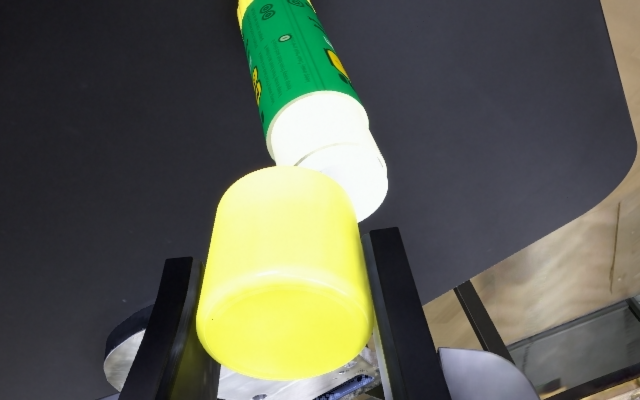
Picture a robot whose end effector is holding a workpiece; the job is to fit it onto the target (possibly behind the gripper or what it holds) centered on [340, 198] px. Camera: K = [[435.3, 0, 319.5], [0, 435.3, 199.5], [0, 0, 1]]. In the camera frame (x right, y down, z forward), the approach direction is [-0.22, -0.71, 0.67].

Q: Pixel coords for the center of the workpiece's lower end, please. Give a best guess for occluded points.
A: x=286, y=223
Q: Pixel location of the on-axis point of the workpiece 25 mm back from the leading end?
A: x=286, y=315
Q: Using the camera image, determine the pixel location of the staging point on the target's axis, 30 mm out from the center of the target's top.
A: x=378, y=304
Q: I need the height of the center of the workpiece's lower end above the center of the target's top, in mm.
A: 8.0 mm
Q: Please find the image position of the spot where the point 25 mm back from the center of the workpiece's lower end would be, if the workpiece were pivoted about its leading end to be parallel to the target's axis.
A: x=310, y=324
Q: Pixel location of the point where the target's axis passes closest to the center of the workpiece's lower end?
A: x=349, y=222
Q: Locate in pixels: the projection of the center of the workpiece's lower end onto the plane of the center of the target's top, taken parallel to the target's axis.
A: x=281, y=198
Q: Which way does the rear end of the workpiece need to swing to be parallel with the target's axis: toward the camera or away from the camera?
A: away
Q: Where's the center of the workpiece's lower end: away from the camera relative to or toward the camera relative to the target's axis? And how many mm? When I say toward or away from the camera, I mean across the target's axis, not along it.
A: toward, 6.1 mm
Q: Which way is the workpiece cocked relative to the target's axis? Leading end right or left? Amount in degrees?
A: right, 8°
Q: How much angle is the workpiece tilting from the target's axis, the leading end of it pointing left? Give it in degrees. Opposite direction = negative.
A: -8
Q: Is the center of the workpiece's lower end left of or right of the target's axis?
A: left
